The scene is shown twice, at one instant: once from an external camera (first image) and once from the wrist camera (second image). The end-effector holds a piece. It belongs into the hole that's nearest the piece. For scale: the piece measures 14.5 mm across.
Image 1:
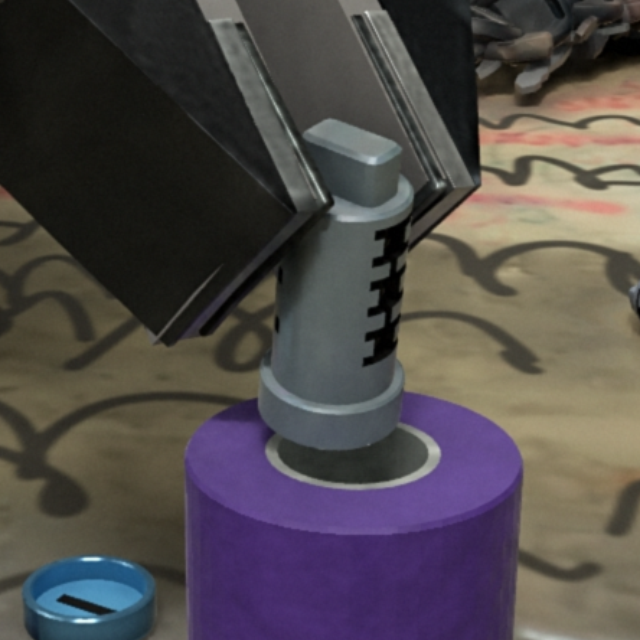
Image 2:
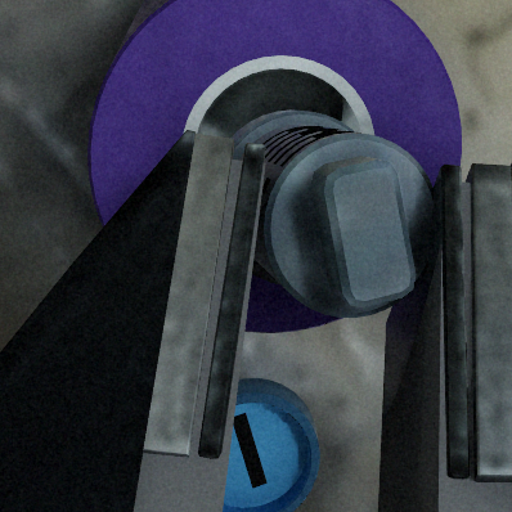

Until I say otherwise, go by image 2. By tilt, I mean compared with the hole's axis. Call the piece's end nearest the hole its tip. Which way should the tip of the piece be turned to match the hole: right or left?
Right

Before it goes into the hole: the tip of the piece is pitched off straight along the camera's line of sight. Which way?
Away from the lens

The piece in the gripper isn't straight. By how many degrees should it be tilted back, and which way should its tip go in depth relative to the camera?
9.4°, tip toward the camera

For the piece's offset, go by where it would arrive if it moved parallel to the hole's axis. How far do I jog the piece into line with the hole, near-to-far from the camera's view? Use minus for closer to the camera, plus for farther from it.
-2.8 mm
